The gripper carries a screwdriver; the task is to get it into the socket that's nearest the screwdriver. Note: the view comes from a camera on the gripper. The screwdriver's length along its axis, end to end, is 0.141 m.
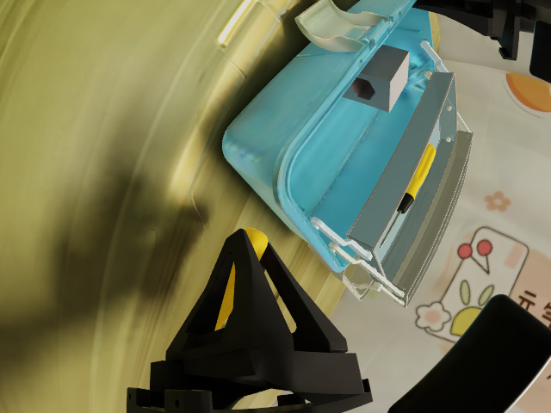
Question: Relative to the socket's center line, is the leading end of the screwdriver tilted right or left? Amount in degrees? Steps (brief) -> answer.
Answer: Leading end at [258, 230]
30 mm back along its center line: [235, 275]
If it were straight, that would be at [229, 271]
The difference has a component of 7.4 px right
At about 1.7 px/mm, that's 7.4 / 1.7 = 4.4 mm
Its rear end leans asin(4.4 / 30) = 8° that way, so its leading end points left
Answer: 8° left

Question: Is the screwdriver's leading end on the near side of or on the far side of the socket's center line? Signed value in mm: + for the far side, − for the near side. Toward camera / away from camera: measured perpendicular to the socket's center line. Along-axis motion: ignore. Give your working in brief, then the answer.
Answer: Leading end at [258, 230], socket at [362, 88]
Gap along the axis ≈ 138.7 mm
Pushed straight in, it lands at [366, 82]
Its miss has a component of 7.6 px to the near side
Scale that way ≈ 0.82 px/mm
Offset = 7.6 / 0.82 = 9.3 mm
Answer: -9.3

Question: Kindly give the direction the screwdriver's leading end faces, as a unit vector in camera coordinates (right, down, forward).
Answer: [0.46, -0.88, 0.13]

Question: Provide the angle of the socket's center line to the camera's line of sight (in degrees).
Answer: 47
